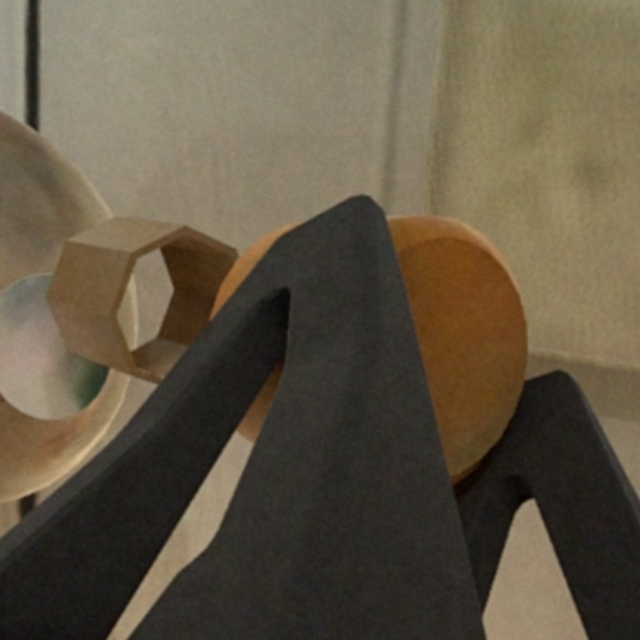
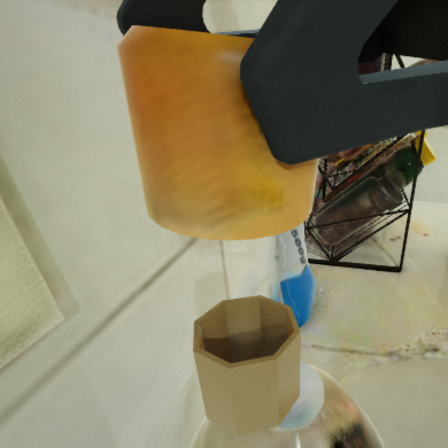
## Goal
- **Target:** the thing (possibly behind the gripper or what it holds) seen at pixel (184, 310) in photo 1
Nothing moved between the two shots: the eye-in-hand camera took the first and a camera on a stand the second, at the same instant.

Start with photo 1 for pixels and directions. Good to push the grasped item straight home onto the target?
Not yet. Swing the grasped item's back end 4° away from the camera, pivoting on its leading end. Then push it straight on.
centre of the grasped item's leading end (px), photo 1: (311, 342)
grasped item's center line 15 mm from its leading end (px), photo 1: (376, 355)
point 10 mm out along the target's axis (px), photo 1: (216, 319)
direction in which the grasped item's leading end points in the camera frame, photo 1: [-0.49, -0.16, 0.85]
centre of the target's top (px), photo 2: (246, 326)
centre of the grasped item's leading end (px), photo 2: (233, 201)
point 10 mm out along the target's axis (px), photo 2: (244, 295)
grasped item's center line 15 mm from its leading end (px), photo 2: (230, 125)
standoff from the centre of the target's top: 34.4 mm
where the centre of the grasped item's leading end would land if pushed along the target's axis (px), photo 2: (245, 326)
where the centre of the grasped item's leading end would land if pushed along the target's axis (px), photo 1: (186, 309)
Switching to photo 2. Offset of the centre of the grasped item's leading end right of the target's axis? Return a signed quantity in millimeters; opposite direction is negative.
-0.3
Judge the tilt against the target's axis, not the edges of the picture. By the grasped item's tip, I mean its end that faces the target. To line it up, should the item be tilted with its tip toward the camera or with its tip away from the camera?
Tilt it 4° with its tip toward the camera.
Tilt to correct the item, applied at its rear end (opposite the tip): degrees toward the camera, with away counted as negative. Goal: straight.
-4°
